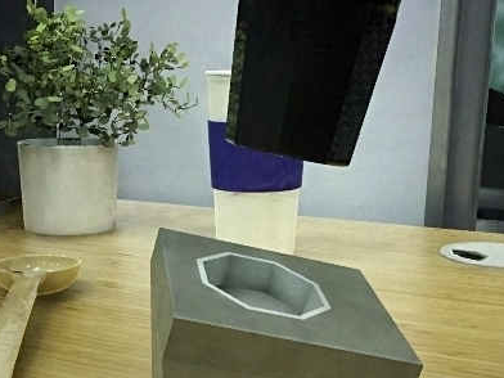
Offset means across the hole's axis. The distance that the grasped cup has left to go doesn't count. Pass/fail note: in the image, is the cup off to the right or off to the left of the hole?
Off to the left
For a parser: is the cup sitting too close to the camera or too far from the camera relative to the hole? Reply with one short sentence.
It is too far from the camera.
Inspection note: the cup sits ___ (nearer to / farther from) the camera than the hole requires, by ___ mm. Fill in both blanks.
Farther from, 3 mm
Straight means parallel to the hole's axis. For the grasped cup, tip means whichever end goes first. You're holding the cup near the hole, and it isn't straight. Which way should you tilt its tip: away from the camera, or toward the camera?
away
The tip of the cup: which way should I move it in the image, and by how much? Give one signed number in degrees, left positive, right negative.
5°
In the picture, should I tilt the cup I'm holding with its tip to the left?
Yes
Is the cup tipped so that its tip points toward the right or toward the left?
Its tip points toward the right.
